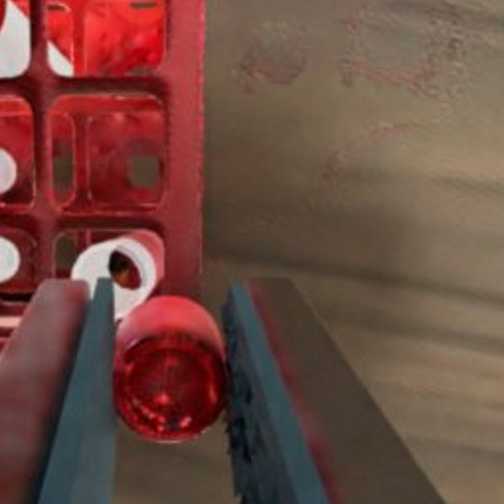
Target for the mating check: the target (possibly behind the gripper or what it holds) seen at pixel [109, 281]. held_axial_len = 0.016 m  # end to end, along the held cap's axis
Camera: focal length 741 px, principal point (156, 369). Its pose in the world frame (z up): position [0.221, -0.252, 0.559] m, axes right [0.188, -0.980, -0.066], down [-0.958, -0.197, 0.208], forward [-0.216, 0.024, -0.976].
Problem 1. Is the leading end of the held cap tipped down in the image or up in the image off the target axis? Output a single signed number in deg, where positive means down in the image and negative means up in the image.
-8
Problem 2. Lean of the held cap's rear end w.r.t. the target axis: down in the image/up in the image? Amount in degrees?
8° down
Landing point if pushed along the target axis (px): (170, 337)
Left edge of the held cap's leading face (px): (114, 347)
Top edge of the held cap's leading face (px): (167, 295)
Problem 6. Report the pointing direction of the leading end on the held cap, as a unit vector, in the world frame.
[0.12, 0.09, -0.99]
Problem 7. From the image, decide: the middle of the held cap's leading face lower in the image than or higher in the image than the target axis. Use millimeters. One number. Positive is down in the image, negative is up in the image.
8
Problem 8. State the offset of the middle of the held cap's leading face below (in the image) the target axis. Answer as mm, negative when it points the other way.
8
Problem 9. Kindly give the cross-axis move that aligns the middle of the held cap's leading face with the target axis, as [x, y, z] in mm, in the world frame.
[6.3, 10.3, 0.0]
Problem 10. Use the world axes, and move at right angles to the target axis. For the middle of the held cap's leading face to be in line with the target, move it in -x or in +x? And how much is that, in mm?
6 mm +x
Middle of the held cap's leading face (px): (167, 347)
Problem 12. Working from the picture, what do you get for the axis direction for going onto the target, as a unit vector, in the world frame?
[0.00, 0.00, -1.00]
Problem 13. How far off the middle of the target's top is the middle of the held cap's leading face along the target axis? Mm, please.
Unclear when looking along the axis: roughly 3 to 15 mm. A look from the side would settle it.
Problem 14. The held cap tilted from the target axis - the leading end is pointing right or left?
Left
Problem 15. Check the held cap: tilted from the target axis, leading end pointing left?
Yes
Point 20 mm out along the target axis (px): (87, 297)
